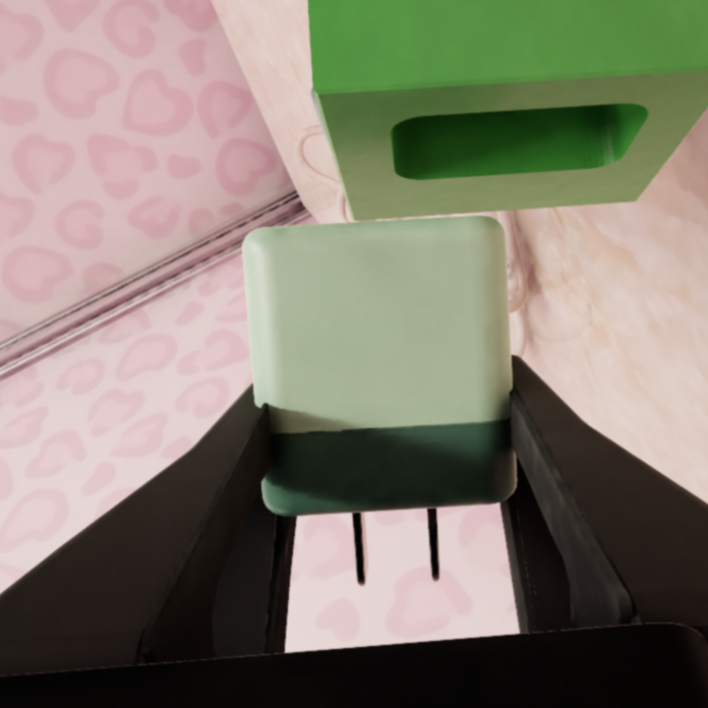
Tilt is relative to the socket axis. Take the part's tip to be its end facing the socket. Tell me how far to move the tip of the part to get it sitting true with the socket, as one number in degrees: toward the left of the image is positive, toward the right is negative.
2°
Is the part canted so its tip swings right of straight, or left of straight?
Right
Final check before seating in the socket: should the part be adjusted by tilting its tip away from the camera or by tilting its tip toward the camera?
It should be adjusted by tilting its tip 15° away from the camera.
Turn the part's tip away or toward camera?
away
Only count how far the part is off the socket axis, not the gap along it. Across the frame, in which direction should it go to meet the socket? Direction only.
right
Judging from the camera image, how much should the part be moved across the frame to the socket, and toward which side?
24.4 mm toward the right
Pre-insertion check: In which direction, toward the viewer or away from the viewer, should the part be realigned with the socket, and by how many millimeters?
Away from the viewer, 4.0 mm
